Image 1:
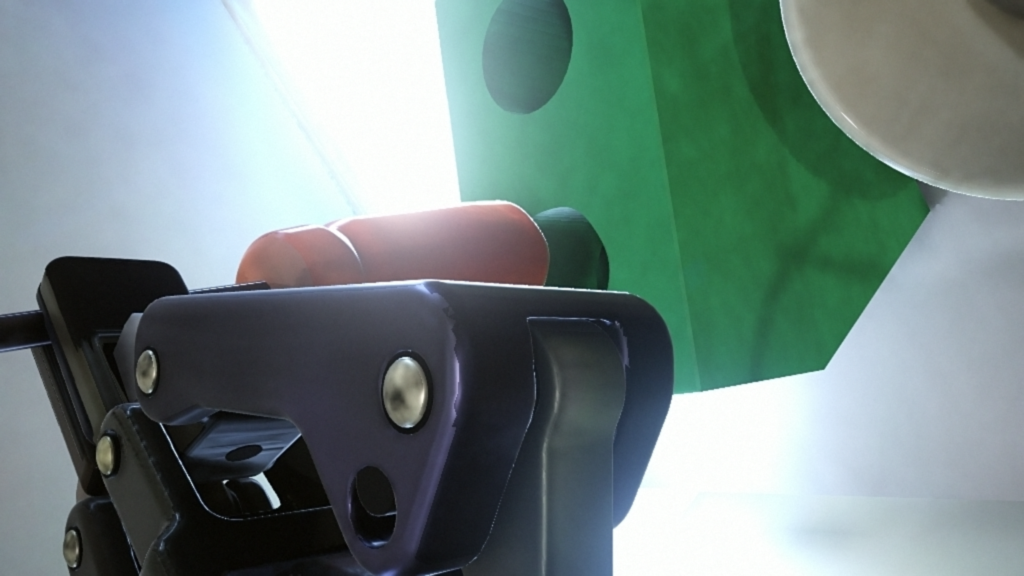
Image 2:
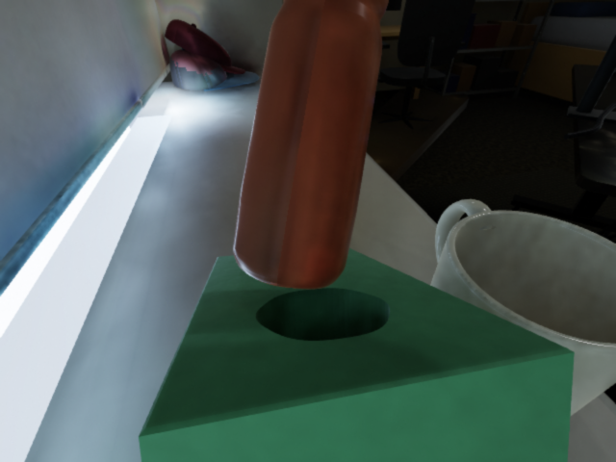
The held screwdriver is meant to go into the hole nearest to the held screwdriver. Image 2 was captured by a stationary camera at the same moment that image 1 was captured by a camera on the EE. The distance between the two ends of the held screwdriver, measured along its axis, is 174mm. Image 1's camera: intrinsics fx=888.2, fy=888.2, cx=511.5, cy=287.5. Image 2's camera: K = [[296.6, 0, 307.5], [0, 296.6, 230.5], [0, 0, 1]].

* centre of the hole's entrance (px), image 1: [557, 274]
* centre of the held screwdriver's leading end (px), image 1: [505, 259]
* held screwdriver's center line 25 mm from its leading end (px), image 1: [450, 267]
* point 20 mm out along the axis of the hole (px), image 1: [505, 275]
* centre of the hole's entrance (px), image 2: [323, 308]
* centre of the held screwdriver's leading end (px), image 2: [288, 270]
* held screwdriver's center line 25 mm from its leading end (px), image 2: [302, 186]
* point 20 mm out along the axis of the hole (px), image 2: [320, 239]
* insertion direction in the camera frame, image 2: [0.05, 0.99, 0.12]
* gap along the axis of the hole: 10.7 mm
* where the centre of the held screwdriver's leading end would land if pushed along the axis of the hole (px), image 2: [290, 304]
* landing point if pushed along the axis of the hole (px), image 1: [532, 259]
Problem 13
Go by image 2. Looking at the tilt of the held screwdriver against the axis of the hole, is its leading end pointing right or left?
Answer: left
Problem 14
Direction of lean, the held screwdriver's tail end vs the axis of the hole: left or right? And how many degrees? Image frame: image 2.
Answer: 12.4° right
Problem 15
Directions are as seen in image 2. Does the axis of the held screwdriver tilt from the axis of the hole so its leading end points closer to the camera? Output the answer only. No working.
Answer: no
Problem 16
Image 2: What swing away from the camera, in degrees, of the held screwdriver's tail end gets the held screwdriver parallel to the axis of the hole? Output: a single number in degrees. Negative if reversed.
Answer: 4.9
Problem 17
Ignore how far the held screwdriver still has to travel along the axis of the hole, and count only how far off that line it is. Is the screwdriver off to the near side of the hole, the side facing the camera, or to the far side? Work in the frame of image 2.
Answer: far
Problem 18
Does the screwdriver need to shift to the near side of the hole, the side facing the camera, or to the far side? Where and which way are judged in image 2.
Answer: near
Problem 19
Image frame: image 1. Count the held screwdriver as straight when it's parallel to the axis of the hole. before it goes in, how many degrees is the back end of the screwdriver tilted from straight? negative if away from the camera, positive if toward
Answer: +12.4°
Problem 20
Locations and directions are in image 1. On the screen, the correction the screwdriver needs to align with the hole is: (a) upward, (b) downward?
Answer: (b) downward
